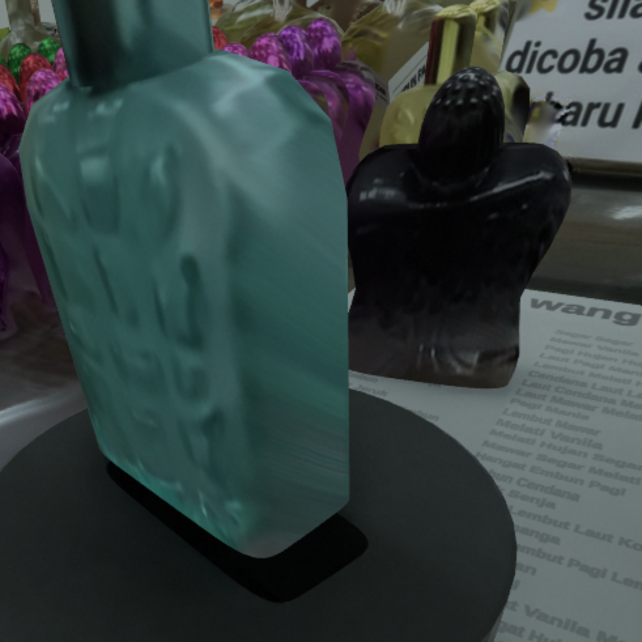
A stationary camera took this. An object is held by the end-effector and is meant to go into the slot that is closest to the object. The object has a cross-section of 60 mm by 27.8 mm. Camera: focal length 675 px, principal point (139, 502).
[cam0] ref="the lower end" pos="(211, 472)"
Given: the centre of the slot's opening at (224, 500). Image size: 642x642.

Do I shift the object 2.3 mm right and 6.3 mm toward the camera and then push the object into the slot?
No. Swing the object's upper end 5° right, pivoting on its lower end. Then make that move, and push it straight in.

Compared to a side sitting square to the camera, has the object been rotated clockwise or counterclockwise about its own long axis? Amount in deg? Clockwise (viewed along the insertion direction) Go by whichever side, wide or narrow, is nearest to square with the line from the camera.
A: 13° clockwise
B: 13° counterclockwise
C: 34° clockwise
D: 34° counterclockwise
D
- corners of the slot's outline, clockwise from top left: (94, 466), (189, 421), (383, 541), (273, 614)
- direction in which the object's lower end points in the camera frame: [0.20, 0.75, 0.63]
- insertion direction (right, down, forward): [0.11, 0.78, 0.62]
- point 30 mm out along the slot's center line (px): (218, 376)
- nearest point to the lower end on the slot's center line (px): (223, 489)
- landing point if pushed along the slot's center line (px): (212, 483)
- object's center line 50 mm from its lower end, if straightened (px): (198, 242)
